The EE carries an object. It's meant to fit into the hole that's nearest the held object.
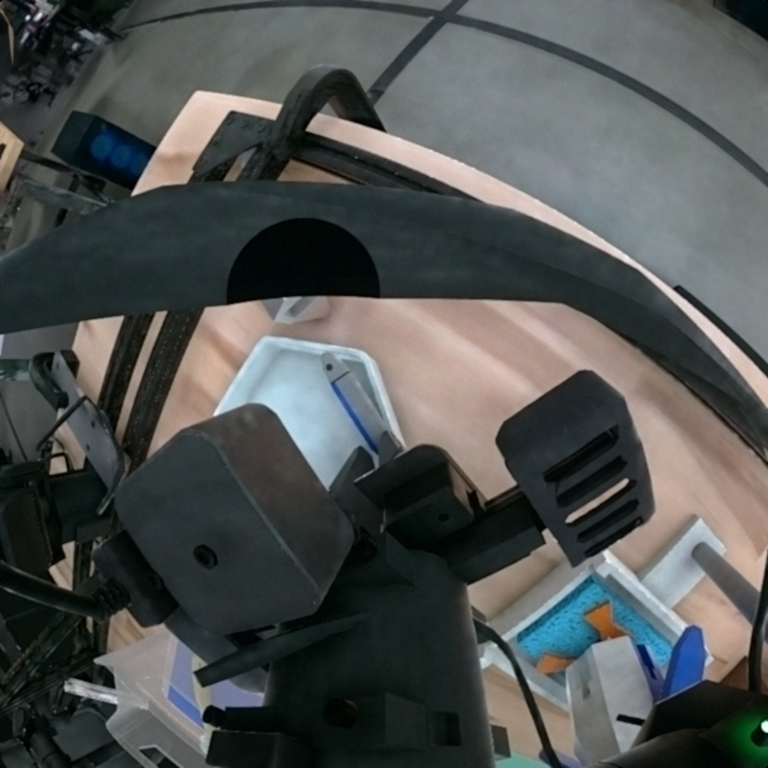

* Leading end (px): [325, 353]
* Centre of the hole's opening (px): [300, 305]
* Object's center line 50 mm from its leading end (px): [377, 435]
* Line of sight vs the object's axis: 79 degrees
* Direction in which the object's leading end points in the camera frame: [-0.54, -0.84, 0.04]

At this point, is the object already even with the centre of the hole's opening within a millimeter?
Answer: No
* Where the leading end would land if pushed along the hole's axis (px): [297, 312]

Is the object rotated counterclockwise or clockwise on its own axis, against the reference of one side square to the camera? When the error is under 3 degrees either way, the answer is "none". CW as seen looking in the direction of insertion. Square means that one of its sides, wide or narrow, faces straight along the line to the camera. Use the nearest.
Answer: Counterclockwise

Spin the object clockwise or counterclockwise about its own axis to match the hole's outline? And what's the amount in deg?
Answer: Counterclockwise, 2 degrees

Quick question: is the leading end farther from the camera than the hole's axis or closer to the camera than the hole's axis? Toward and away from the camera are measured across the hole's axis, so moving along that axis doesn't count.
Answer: Farther

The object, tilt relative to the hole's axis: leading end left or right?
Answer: Right

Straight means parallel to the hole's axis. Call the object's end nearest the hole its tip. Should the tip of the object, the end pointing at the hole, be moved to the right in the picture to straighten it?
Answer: No

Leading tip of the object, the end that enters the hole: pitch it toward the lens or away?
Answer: Away
